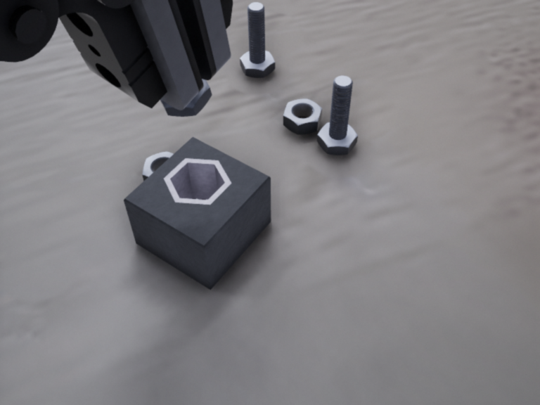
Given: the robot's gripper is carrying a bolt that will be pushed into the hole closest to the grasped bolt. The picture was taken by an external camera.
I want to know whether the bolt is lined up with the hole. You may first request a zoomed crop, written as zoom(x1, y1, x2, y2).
zoom(100, 20, 280, 200)
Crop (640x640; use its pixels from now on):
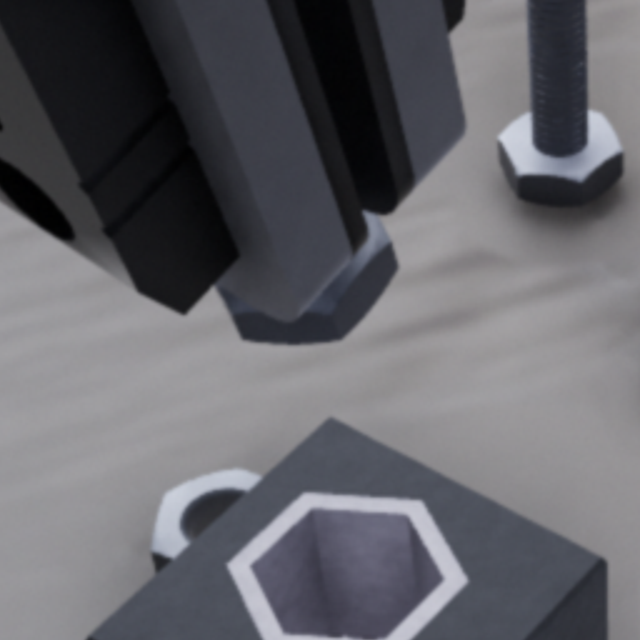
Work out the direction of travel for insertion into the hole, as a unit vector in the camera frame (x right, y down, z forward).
[0.01, 0.64, 0.77]
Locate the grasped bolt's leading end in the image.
(303, 272)
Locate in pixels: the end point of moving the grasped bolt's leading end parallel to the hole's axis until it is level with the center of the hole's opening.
(346, 569)
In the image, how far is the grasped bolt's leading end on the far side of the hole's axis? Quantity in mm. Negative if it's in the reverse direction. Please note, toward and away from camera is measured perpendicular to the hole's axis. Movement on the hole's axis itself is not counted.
0
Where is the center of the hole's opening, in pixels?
(347, 572)
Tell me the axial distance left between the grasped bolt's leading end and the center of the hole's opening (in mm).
30
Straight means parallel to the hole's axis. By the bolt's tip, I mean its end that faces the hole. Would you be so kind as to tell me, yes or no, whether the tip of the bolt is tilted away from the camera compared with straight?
Yes
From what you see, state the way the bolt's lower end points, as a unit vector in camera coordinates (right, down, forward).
[0.09, 0.42, 0.90]
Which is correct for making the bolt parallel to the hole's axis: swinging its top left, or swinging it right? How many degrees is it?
7° right
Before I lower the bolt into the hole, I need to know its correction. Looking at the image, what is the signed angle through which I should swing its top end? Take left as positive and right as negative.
-7°
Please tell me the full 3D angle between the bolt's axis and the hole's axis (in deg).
15
